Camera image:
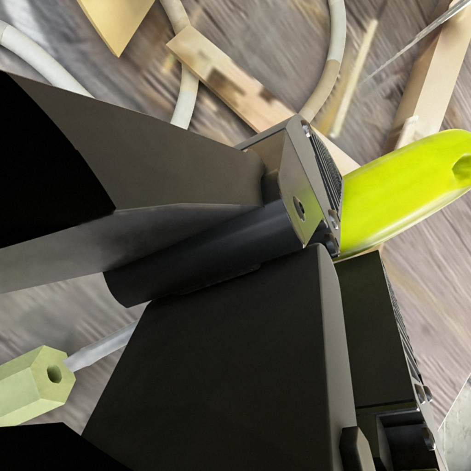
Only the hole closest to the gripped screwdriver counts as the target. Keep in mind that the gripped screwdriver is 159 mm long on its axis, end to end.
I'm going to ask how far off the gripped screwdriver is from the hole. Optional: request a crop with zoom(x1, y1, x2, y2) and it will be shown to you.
zoom(20, 320, 150, 450)
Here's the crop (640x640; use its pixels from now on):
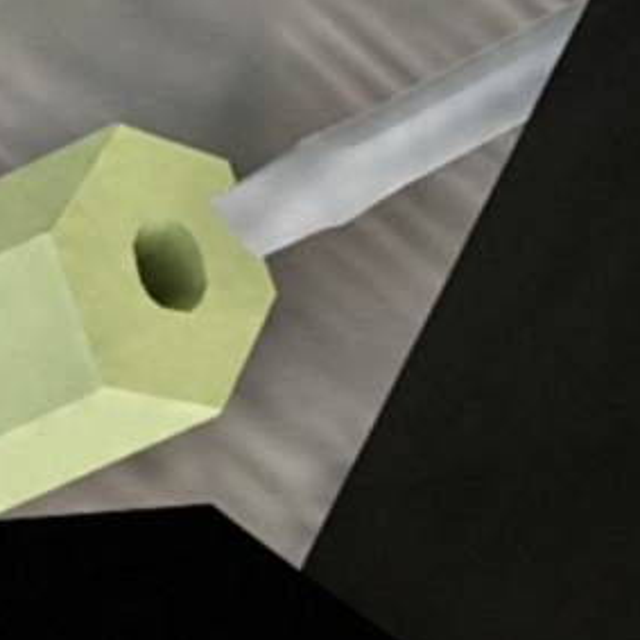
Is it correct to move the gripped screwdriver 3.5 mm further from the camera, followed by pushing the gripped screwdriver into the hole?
No. Tilt the gripped screwdriver's rear end 3° toward the bottom of the picture and 7° nearer to the camera, pivoting on its leading end. Then make that move, and slide it straight in.
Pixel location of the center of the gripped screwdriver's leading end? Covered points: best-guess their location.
[234, 229]
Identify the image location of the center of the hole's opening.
[170, 264]
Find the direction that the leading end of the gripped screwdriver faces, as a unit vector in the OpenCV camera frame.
[-0.88, 0.47, -0.01]
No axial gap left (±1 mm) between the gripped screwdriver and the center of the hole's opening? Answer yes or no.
no
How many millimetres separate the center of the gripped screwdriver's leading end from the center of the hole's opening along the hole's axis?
8.3 mm
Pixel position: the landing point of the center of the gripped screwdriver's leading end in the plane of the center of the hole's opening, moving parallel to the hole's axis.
[135, 274]
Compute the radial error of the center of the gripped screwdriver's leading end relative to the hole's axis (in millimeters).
3.5 mm
